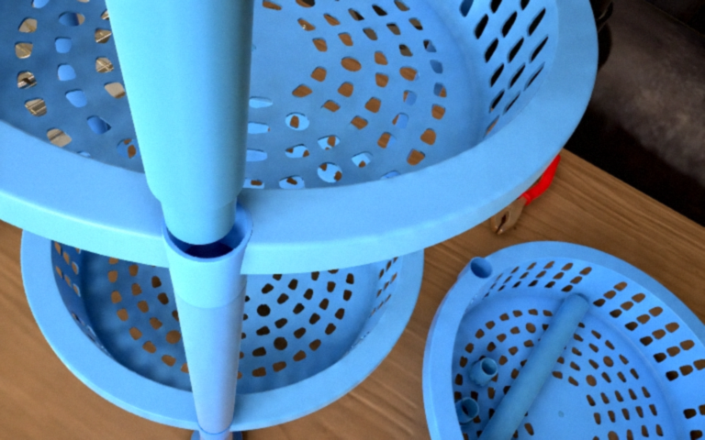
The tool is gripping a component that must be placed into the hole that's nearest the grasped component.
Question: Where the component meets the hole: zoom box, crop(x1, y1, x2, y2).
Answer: crop(0, 10, 310, 320)
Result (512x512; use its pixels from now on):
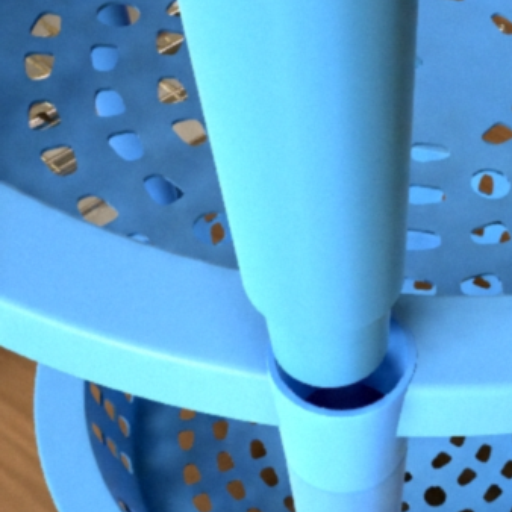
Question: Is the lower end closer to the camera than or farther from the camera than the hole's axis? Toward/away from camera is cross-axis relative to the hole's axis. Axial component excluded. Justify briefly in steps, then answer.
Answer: Lower end at (331, 340), hole at (343, 352)
Gap along the axis ≈ 1.4 mm
Pushed straight in, it lands at (331, 344)
Its miss has a component of 8.5 px farther from the camera
Scale that way ≈ 5.54 px/mm
Offset = 8.5 / 5.54 = 1.5 mm
Final answer: Farther
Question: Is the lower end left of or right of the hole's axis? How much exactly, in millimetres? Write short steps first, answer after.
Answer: Lower end at (331, 340), hole at (343, 352)
Gap along the axis ≈ 1.4 mm
Pushed straight in, it lands at (331, 344)
Its miss has a component of 11.2 px left
Scale that way ≈ 6.74 px/mm
Offset = 11.2 / 6.74 = 1.7 mm
Final answer: 1.7 mm left
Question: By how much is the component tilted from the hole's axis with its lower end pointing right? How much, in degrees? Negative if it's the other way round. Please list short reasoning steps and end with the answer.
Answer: Lower end at (331, 340)
50 mm back along its center line: (309, 92)
If it were straight, that would be at (316, 88)
The difference has a component of 6.8 px left
At about 9.98 px/mm, that's 6.8 / 9.98 = 0.7 mm
Its rear end leans asin(0.7 / 50) = 1° that way, so its lower end points right
Final answer: 1
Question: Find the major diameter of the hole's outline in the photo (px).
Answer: 131
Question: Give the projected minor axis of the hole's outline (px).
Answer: 107
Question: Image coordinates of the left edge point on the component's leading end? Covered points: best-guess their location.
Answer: (271, 343)
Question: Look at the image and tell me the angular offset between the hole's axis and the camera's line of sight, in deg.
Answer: 31
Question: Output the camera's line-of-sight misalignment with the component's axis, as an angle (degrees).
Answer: 31
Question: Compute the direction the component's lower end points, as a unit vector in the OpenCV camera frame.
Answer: [-0.20, 0.51, 0.84]
